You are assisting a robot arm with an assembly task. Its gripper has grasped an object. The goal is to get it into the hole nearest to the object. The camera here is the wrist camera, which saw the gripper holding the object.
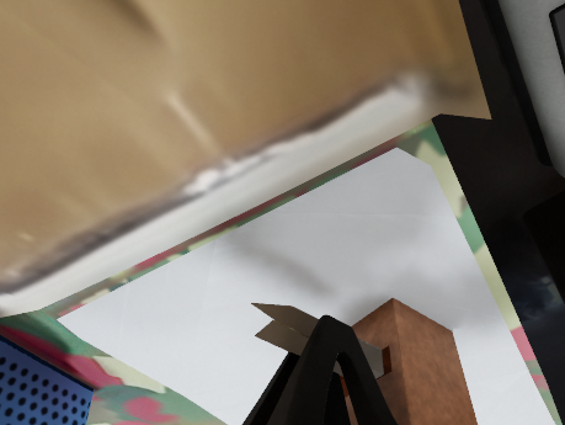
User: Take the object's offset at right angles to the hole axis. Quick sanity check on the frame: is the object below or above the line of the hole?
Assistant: Below
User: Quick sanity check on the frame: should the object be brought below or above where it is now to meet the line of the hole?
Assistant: Above
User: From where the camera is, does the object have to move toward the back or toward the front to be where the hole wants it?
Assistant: back
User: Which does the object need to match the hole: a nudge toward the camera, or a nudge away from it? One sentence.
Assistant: It needs a nudge away from the camera.
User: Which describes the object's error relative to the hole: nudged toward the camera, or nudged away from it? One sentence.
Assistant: It's nudged toward the camera.
